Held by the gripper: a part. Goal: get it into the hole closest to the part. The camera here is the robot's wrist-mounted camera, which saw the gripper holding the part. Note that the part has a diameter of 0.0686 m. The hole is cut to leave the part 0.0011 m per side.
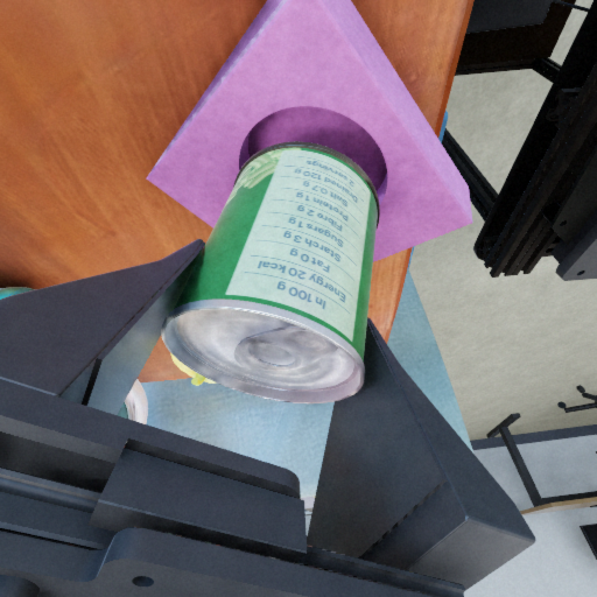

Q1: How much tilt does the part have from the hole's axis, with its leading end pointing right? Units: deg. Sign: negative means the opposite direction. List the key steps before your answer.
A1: Leading end at (305, 211)
50 mm back along its center line: (281, 296)
If it were straight, that would be at (282, 299)
The difference has a component of 1.7 px left
At about 2.57 px/mm, that's 1.7 / 2.57 = 0.7 mm
Its rear end leans asin(0.7 / 50) = 1° that way, so its leading end points right
So: +1

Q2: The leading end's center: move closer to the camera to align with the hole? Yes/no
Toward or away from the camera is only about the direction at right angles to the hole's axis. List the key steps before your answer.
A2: Leading end at (305, 211), hole at (311, 182)
Gap along the axis ≈ 13.9 mm
Pushed straight in, it lands at (310, 191)
Its miss has a component of 9.3 px farther from the camera
Scale that way ≈ 1.67 px/mm
Offset = 9.3 / 1.67 = 5.6 mm
So: yes

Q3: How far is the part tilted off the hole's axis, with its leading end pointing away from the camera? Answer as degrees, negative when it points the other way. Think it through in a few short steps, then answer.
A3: Leading end at (305, 211)
50 mm back along its center line: (281, 296)
If it were straight, that would be at (282, 299)
The difference has a component of 2.7 px closer to the camera
At about 1.34 px/mm, that's 2.7 / 1.34 = 2.0 mm
Its rear end leans asin(2.0 / 50) = 2° that way, so its leading end points farther from the camera
So: +2

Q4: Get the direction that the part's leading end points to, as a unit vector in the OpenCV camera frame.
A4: [0.20, -0.80, 0.56]

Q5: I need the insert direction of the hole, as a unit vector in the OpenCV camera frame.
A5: [0.19, -0.83, 0.53]

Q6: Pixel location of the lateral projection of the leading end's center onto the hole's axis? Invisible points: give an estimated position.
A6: (305, 201)
